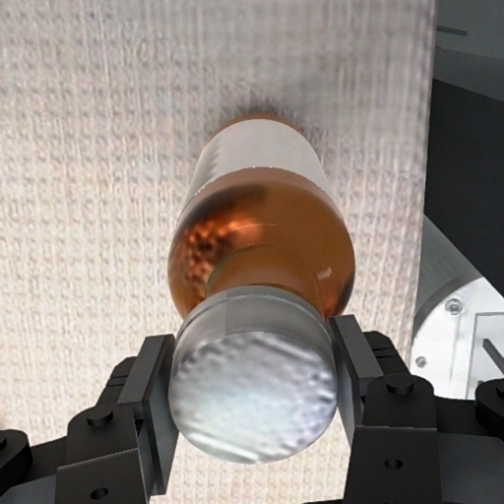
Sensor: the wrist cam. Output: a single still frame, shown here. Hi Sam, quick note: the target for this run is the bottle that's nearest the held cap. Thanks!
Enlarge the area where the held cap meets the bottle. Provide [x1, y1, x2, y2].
[130, 210, 380, 460]
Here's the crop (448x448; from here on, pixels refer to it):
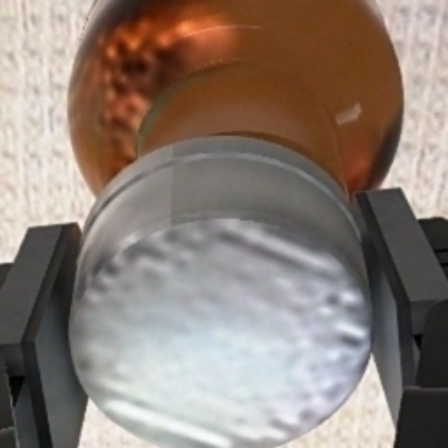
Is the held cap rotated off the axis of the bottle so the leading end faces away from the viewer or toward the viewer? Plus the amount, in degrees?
toward, 4°
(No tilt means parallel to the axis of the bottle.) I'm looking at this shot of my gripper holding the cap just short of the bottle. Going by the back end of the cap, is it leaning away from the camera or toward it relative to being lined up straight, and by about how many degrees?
Away from the camera, 4°
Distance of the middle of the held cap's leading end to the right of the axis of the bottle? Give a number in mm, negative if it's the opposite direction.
-3.1
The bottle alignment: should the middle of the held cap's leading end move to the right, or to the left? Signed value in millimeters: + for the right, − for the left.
3.1
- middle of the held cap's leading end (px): (221, 258)
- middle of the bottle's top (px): (240, 234)
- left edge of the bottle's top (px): (125, 243)
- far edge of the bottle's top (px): (247, 330)
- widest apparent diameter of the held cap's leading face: 283 px
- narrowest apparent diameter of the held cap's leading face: 233 px
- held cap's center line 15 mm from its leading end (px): (224, 325)
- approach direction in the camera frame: [-0.03, -0.37, 0.93]
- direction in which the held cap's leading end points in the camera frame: [-0.03, -0.43, 0.90]
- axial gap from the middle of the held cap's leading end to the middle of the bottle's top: 6.1 mm
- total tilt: 4°
